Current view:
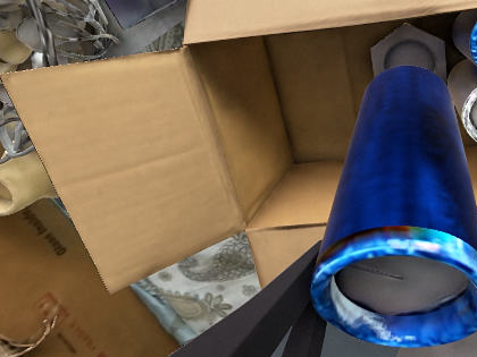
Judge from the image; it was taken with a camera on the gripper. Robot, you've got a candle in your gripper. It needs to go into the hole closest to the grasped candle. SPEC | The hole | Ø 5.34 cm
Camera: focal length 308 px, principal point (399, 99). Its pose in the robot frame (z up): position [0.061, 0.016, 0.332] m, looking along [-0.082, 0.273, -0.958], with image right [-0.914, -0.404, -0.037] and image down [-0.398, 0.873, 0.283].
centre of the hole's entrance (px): (409, 66)
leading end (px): (407, 105)
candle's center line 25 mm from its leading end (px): (406, 129)
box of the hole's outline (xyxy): [382, 39, 436, 92]
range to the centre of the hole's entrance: 30.5 cm
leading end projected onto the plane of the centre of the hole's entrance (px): (409, 65)
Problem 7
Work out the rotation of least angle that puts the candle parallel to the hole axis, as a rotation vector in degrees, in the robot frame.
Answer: [12, 5, 0]
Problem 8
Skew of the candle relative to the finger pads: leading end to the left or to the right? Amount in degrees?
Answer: 0.2° left
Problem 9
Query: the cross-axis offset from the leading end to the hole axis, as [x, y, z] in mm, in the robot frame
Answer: [-0.5, 0.7, 0.0]
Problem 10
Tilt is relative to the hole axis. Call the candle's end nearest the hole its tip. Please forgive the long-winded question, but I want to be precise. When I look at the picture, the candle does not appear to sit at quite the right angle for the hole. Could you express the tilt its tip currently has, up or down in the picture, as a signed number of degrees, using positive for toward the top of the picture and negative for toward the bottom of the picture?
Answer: +12.8°
